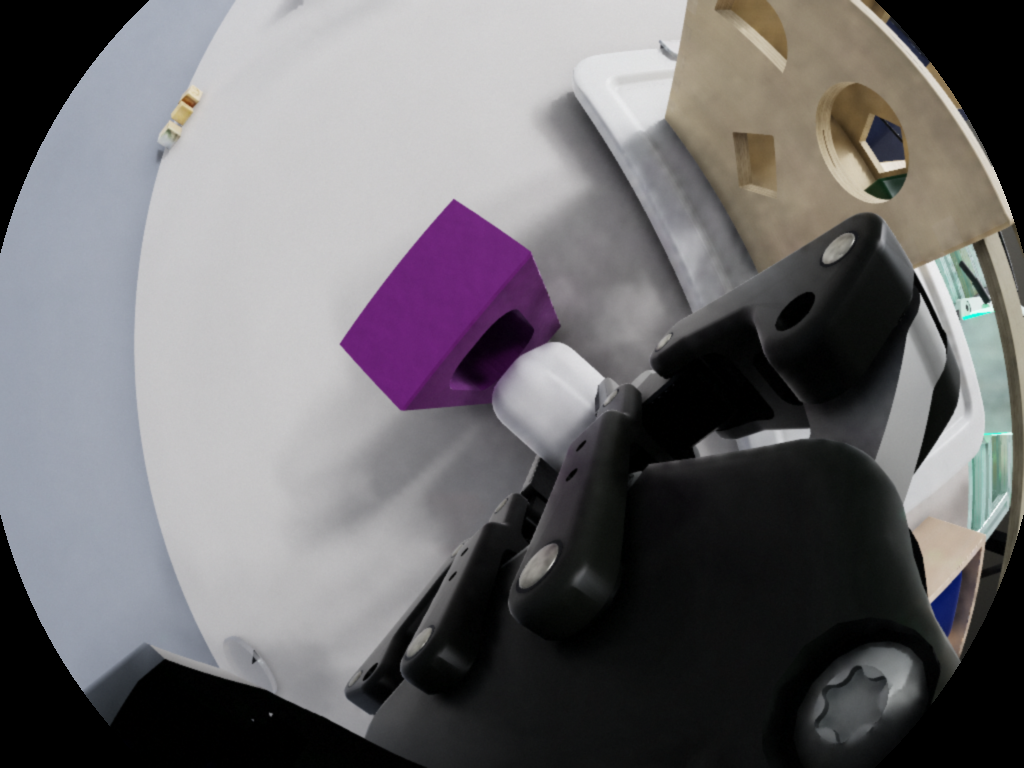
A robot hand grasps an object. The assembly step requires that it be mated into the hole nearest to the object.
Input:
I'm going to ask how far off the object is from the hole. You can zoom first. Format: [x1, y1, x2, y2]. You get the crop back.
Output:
[410, 240, 630, 460]
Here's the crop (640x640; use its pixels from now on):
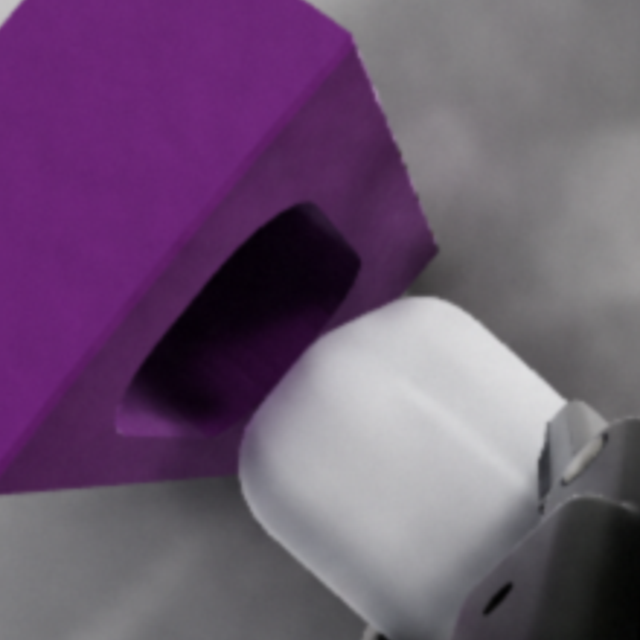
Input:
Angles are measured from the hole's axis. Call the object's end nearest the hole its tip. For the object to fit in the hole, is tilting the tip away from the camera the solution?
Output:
Yes
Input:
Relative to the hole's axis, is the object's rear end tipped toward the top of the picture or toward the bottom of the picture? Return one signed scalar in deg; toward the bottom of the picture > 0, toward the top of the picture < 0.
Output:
0.7
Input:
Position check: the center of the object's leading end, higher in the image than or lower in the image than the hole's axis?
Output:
higher
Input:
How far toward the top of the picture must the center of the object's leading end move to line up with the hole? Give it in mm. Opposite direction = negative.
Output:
-3.1
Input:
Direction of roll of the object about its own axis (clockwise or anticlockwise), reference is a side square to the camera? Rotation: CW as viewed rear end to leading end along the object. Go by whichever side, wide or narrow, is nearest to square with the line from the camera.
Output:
anticlockwise
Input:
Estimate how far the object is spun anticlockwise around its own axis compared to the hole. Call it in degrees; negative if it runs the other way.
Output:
13.4
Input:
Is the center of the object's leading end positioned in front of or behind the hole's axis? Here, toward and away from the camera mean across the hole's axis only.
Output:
behind
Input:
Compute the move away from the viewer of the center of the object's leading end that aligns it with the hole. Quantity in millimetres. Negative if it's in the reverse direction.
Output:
-12.5
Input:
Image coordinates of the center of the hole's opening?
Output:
(254, 336)
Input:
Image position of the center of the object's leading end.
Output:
(317, 358)
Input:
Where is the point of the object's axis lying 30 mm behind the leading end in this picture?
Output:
(488, 511)
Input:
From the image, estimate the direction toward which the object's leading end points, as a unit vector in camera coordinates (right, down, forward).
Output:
[-0.74, -0.67, 0.08]
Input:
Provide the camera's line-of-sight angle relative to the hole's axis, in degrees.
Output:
75.5°
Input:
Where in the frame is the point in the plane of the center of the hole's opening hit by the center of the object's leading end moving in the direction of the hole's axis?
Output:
(288, 333)
